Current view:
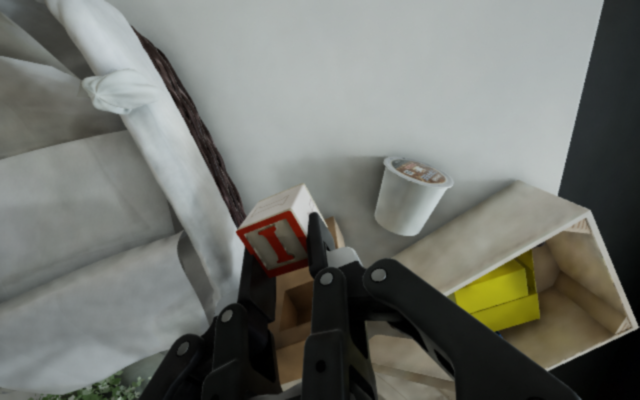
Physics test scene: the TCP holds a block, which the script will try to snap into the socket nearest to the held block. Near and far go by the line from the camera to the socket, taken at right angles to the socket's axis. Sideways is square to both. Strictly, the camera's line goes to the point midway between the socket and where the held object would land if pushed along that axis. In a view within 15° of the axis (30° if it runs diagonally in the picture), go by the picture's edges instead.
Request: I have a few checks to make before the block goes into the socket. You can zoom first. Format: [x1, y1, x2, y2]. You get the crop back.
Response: [220, 160, 420, 360]
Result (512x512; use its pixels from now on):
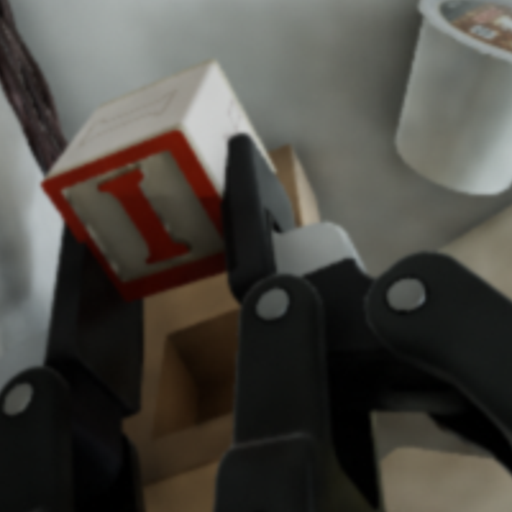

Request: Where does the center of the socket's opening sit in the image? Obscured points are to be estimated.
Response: [222, 359]

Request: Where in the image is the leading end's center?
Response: [204, 234]

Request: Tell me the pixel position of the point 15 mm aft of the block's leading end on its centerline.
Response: [168, 176]

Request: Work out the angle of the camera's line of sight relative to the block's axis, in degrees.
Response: 63

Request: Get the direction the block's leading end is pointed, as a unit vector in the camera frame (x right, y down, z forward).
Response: [0.44, 0.83, 0.34]

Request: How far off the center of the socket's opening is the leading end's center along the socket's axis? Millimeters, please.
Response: 27 mm

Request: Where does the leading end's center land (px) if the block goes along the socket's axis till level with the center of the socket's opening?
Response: [256, 333]

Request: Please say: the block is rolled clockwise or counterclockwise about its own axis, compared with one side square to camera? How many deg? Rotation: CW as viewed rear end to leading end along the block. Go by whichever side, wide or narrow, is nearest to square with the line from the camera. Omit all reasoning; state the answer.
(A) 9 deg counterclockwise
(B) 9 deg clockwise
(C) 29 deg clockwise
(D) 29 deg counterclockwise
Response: C

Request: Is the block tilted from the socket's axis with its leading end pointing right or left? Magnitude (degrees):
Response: 3 deg right

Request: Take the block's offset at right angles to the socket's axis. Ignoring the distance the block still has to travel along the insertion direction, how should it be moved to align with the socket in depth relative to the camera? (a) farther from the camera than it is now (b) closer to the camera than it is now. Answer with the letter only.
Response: b

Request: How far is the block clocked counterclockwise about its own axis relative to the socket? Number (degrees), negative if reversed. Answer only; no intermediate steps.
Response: -10

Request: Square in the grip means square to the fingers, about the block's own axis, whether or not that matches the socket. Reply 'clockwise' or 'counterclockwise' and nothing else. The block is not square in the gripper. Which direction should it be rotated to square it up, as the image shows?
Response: counterclockwise

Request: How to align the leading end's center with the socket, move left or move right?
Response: left

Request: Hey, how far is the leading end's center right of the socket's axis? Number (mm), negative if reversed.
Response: +9
